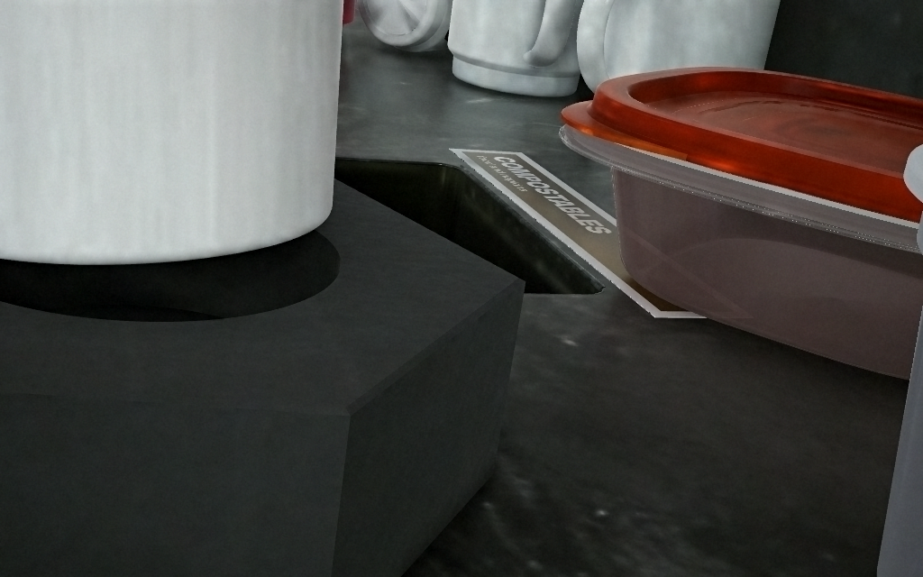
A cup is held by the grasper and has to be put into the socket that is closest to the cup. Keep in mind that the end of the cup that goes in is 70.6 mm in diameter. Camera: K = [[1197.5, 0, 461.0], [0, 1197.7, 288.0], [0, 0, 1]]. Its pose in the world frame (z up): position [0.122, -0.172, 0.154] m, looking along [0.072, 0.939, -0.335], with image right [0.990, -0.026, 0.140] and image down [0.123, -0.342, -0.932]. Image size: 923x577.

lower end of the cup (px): [137, 218]
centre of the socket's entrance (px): [137, 243]
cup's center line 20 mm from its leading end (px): [130, 103]
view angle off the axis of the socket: 71°
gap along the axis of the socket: 4.6 mm
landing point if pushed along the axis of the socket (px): [136, 243]

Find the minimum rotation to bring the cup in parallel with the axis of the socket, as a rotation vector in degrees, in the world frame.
[4, 7, 0]

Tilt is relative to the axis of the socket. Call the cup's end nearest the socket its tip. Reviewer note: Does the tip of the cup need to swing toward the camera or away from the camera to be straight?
The tip needs to swing 5° away from the camera.

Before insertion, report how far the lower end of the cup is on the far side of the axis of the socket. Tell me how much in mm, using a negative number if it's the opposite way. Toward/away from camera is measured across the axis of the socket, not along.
-0.4

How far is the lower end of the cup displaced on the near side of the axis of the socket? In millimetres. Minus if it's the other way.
0.4

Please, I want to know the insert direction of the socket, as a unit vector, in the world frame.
[0.00, 0.00, -1.00]

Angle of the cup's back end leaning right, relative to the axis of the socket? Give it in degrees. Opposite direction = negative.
-6

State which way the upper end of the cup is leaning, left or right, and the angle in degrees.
Left, 6 degrees

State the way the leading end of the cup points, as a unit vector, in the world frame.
[0.12, -0.07, -0.99]
